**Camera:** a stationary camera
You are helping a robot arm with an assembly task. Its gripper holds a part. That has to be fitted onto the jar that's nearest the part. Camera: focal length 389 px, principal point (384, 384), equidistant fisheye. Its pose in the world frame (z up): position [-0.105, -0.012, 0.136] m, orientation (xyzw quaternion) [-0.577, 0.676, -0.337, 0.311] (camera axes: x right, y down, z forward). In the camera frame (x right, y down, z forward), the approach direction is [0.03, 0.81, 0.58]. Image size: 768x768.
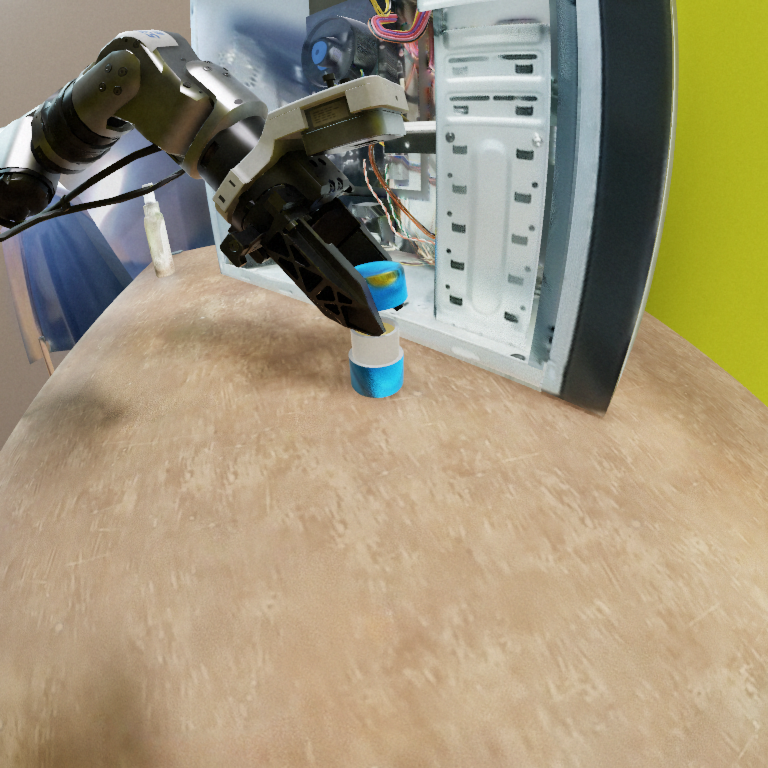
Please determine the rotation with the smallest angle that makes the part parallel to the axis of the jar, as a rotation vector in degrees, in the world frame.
[7, -3, 0]
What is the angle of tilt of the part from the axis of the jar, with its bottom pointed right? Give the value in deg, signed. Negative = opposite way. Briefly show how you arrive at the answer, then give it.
Bottom at (378, 300)
10 mm back along its center line: (375, 283)
If it were straight, that would be at (377, 283)
The difference has a component of 2.2 px left
At about 1.83 px/mm, that's 2.2 / 1.83 = 1.2 mm
Its tail end leans asin(1.2 / 10) = 7° that way, so its bottom points right
Final answer: 7
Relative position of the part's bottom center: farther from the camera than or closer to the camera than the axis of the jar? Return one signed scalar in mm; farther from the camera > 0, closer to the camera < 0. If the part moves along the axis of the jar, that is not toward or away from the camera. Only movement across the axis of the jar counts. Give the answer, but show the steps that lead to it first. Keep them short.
Bottom at (378, 300), jar at (374, 326)
Gap along the axis ≈ 11.7 mm
Pushed straight on, it lands at (379, 319)
Its miss has a component of 6.9 px farther from the camera
Scale that way ≈ 0.78 px/mm
Offset = 6.9 / 0.78 = 8.8 mm
Final answer: 8.8
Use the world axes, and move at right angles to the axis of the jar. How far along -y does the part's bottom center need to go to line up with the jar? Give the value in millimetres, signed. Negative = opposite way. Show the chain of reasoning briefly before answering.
Move right ≈ -2.8 mm, along [-0.11, -0.99, 0.00]
Move farther from the camera ≈ -8.8 mm, along [0.99, -0.11, 0.00]
y: -2.8 × -0.99 + -8.8 × -0.11 = 3.7 mm
Final answer: -3.7
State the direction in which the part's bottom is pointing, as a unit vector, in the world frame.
[-0.05, -0.11, -0.99]
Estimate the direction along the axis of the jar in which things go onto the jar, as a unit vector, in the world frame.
[0.00, 0.00, -1.00]
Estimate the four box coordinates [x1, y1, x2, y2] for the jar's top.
[350, 316, 399, 338]
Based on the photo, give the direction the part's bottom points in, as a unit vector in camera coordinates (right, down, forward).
[0.15, 0.83, 0.54]
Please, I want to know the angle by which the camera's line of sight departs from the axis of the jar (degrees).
63
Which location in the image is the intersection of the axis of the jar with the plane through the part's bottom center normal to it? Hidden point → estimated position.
(373, 307)
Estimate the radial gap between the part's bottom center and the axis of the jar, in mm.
9.2
